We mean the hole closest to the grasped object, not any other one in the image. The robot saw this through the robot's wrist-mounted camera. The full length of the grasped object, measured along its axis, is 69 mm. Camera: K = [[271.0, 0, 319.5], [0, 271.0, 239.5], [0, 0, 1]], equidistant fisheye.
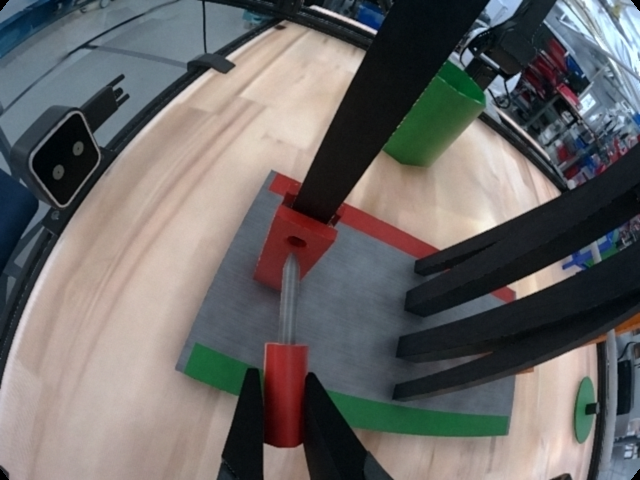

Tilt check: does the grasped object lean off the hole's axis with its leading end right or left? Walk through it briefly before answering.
Leading end at (292, 253)
50 mm back along its center line: (284, 391)
If it were straight, that would be at (243, 386)
The difference has a component of 42.1 px right
At about 3.08 px/mm, that's 42.1 / 3.08 = 13.7 mm
Its rear end leans asin(13.7 / 50) = 16° that way, so its leading end points left
So: Left

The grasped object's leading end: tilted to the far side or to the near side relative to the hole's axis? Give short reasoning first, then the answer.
If it were straight, the grasped object would be seen about 63° from end-on
It's seen about 73° from end-on
Its rear end leans 73 - 63 = 10° to the far side, so its leading end points to the near side
So: Near side

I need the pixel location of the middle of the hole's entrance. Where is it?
(296, 243)

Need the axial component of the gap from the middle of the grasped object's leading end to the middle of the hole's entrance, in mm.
2.9 mm

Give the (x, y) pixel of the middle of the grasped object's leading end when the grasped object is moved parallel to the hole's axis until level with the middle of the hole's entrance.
(295, 246)

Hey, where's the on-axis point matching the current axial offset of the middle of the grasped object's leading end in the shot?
(293, 250)

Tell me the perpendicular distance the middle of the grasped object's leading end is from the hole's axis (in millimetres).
2.1 mm
